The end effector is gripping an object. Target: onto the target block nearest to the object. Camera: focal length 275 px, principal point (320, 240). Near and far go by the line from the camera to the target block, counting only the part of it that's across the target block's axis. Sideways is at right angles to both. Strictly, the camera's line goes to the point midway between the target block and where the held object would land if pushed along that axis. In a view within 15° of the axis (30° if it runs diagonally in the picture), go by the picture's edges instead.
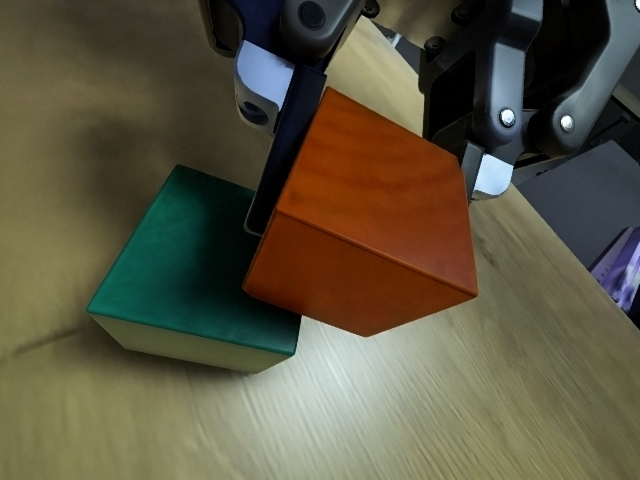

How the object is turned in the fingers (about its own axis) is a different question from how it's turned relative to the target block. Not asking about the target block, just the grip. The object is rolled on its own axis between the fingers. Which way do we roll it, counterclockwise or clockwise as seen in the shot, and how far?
Counterclockwise, 5.5°

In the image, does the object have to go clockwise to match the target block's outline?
No.

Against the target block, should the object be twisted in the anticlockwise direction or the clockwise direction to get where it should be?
anticlockwise

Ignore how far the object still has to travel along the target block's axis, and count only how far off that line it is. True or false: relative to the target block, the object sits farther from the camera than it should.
True

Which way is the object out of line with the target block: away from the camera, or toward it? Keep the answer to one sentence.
It is out of line away from the camera.

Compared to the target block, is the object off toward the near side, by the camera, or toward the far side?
Toward the far side, 10.6 mm.

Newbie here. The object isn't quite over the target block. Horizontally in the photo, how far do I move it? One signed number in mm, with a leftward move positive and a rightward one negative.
+25.0 mm

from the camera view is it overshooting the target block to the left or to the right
to the right

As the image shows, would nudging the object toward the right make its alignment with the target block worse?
Yes
